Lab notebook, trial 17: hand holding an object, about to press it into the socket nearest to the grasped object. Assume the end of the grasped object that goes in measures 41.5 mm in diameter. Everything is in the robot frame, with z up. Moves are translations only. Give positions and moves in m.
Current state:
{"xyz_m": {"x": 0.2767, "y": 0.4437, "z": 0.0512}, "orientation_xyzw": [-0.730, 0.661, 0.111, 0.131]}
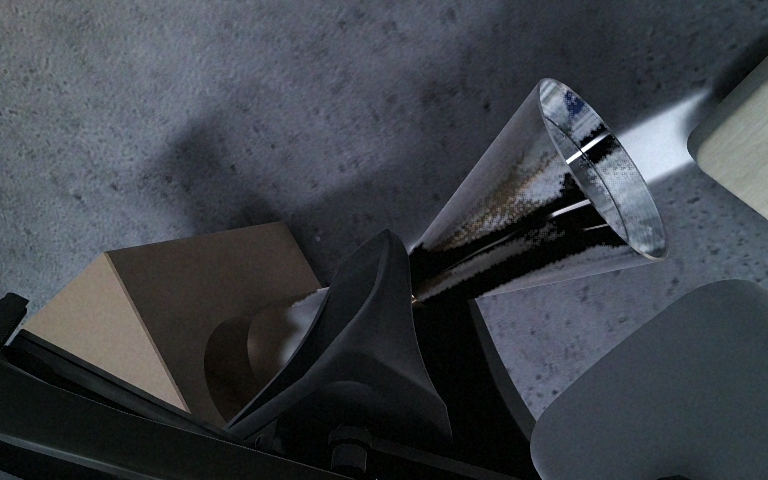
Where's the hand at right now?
{"x": 0.2767, "y": 0.4437, "z": 0.0512}

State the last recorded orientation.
[-0.730, 0.661, 0.111, 0.131]

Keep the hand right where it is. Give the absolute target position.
{"x": 0.2767, "y": 0.4437, "z": 0.0512}
